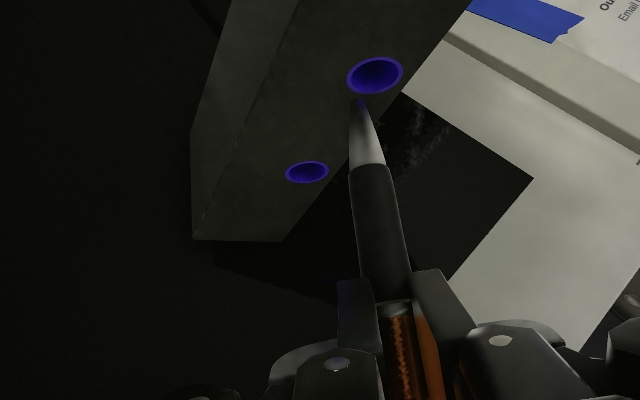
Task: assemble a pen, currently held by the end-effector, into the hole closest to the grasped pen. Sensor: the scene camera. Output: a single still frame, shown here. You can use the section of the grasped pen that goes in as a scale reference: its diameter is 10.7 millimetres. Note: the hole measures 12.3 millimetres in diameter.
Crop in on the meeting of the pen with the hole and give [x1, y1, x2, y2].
[240, 20, 470, 250]
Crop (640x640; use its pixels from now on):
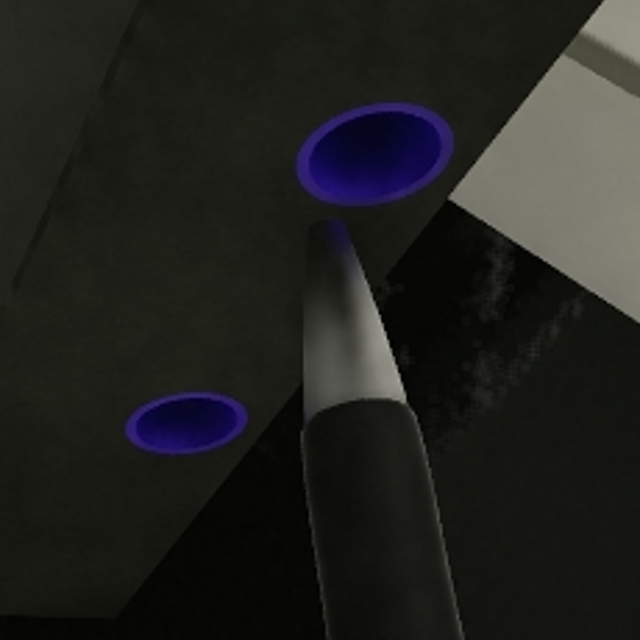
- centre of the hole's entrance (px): [374, 156]
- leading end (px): [326, 228]
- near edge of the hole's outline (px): [367, 114]
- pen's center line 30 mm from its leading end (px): [378, 542]
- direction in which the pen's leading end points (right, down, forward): [-0.12, -0.93, 0.34]
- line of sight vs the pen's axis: 61 deg
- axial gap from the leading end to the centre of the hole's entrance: 6.6 mm
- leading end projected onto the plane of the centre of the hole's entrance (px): [315, 170]
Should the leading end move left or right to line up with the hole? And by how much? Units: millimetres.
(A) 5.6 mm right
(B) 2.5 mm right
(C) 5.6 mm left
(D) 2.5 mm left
A
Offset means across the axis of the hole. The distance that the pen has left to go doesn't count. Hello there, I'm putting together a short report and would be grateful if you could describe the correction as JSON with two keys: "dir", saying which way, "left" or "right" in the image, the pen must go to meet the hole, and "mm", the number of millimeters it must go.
{"dir": "right", "mm": 5.6}
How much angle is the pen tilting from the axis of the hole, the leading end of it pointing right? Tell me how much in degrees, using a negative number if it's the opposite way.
1
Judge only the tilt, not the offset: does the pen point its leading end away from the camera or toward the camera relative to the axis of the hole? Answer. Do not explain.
toward
